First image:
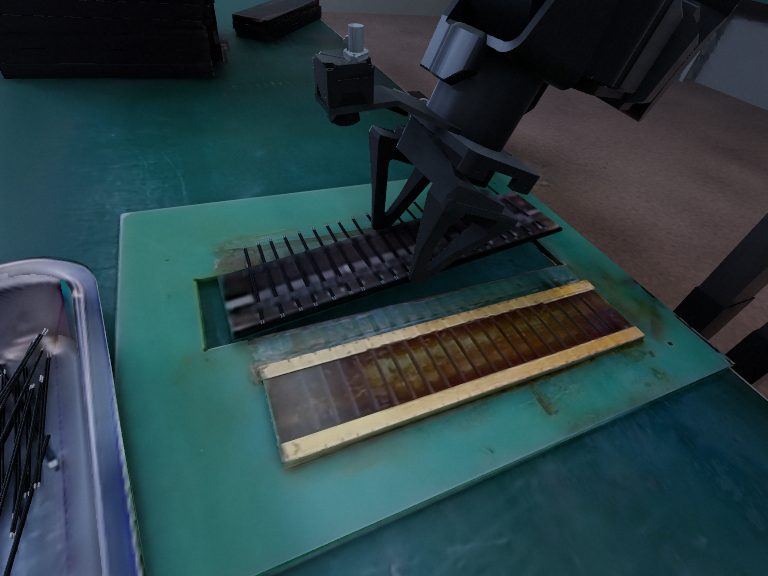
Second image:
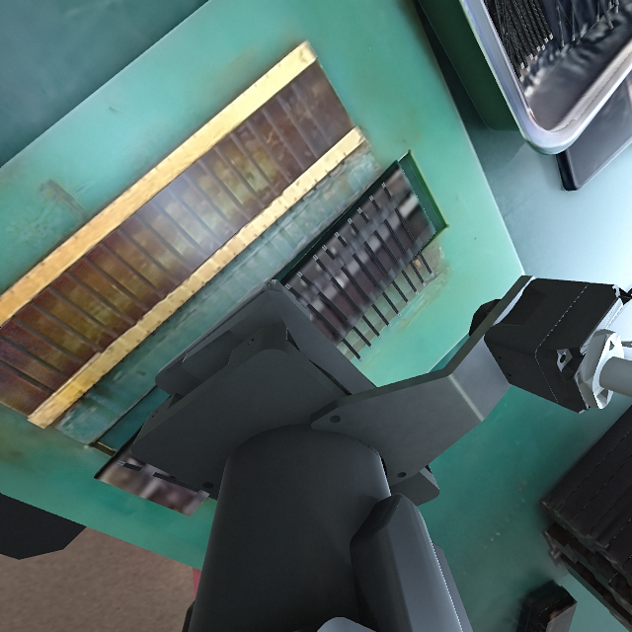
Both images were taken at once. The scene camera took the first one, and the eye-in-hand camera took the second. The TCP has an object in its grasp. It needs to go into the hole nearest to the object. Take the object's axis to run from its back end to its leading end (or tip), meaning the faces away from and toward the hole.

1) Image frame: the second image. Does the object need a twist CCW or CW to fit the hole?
It needs a 2° twist CW.

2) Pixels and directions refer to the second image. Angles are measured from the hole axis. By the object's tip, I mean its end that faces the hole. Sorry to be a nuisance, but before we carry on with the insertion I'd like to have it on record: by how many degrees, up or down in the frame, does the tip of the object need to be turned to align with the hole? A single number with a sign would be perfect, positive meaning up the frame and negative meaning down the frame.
+2°

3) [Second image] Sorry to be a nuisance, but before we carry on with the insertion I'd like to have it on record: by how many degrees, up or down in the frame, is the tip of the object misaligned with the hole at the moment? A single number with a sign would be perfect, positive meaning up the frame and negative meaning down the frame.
-2°

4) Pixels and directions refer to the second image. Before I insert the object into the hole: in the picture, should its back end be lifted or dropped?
Dropped

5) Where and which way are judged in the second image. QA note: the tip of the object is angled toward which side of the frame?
Left
